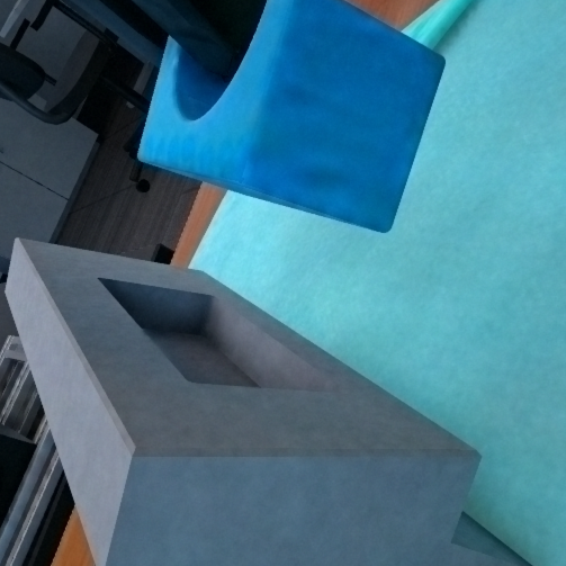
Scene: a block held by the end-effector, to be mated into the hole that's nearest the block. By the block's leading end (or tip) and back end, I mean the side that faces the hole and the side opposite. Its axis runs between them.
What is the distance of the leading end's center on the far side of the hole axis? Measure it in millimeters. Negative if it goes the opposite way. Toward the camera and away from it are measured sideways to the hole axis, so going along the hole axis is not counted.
0

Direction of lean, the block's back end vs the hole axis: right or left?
right

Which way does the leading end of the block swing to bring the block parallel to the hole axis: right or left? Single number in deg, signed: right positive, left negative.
2
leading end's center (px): [243, 191]

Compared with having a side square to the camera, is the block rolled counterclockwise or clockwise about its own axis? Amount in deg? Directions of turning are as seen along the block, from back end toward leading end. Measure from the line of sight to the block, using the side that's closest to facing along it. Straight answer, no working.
counterclockwise, 25 degrees
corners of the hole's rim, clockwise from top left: [96, 277], [213, 295], [350, 393], [188, 382]
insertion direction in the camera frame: [-0.26, 0.95, 0.18]

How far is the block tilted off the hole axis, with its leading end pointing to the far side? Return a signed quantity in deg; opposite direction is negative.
-2

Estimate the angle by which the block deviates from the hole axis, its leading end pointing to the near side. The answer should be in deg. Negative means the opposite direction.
2
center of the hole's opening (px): [204, 326]
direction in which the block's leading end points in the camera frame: [-0.30, 0.94, 0.14]
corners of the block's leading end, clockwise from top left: [134, 159], [239, 185], [392, 236], [245, 195]

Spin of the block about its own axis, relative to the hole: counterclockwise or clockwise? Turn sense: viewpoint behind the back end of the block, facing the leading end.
clockwise

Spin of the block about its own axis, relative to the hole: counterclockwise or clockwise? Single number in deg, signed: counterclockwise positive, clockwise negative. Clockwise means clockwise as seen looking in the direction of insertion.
-2
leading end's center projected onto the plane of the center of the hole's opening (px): [207, 328]
